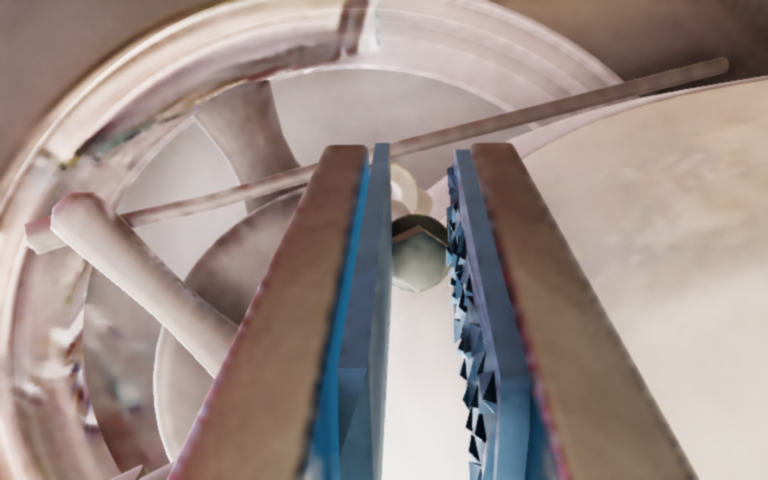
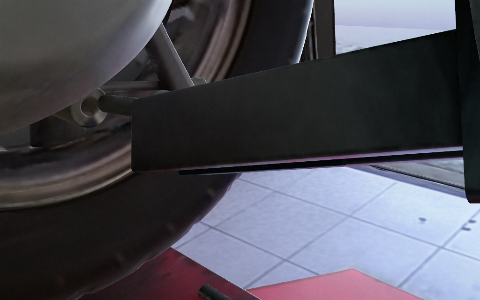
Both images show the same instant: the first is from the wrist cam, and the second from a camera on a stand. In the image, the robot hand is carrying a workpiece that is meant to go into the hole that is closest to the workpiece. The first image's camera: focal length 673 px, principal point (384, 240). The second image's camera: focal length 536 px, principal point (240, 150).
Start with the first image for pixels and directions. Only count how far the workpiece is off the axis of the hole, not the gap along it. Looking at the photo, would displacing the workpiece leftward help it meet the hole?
Yes
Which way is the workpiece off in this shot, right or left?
It's off to the right.
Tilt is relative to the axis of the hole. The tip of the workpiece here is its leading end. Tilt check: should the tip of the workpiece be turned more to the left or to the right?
right
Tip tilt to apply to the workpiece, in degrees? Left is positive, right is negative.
-1.7°
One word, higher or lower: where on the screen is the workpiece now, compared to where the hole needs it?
lower
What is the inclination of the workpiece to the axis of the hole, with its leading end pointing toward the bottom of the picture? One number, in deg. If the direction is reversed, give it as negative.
-4.4
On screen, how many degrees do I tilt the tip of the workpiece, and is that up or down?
4.4°, down
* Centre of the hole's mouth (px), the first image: (384, 196)
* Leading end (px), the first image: (393, 214)
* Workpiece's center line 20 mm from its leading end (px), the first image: (404, 234)
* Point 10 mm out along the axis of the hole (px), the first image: (387, 199)
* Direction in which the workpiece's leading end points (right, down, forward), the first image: [-0.08, -0.21, 0.97]
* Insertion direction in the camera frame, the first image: [-0.05, -0.14, 0.99]
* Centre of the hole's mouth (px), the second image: (90, 107)
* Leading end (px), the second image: (104, 103)
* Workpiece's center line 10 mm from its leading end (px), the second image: (119, 105)
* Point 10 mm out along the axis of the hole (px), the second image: (104, 111)
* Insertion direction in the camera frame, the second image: [-0.68, -0.21, 0.71]
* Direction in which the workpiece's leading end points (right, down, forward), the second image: [-0.67, -0.13, 0.73]
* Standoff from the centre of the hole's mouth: 11.1 mm
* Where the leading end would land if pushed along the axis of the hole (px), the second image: (88, 98)
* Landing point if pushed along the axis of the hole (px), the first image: (390, 209)
